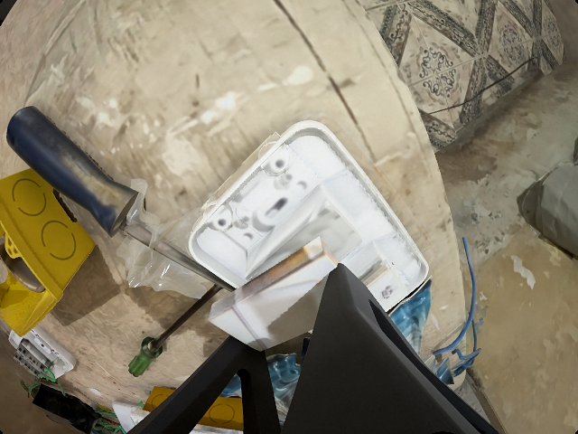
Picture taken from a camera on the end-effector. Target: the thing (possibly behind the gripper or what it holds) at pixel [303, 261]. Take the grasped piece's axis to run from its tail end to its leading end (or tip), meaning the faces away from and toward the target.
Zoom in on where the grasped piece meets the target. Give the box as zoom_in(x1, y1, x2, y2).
zoom_in(130, 110, 390, 370)
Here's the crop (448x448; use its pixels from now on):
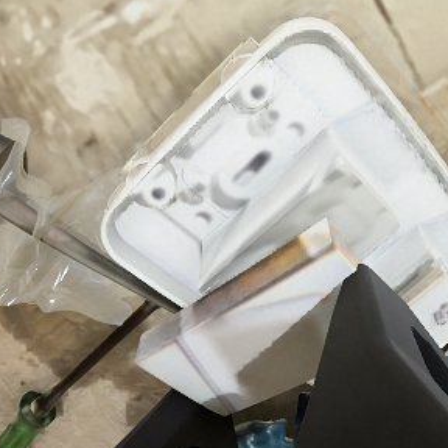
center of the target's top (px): (298, 260)
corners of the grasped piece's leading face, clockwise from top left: (139, 333), (326, 217), (402, 311), (226, 399)
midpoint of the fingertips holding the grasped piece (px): (279, 349)
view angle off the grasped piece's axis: 45 degrees
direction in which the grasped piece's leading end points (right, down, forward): [-0.01, -0.44, 0.90]
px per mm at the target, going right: 4.3
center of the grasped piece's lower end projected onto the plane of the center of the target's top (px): (259, 271)
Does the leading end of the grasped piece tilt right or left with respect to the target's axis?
right
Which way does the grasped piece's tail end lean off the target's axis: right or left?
left
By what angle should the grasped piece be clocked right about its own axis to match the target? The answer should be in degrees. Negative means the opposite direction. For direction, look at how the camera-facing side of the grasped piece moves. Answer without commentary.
-6
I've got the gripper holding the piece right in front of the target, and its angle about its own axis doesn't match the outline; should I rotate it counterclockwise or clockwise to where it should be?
Rotate it 6° counterclockwise.
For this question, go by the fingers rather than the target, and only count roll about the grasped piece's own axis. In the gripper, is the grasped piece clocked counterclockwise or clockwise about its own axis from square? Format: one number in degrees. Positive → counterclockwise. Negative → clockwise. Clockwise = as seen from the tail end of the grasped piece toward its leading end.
-6
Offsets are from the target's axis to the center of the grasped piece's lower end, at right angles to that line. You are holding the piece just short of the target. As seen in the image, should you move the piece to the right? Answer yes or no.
Yes
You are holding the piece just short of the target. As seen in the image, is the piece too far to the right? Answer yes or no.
No
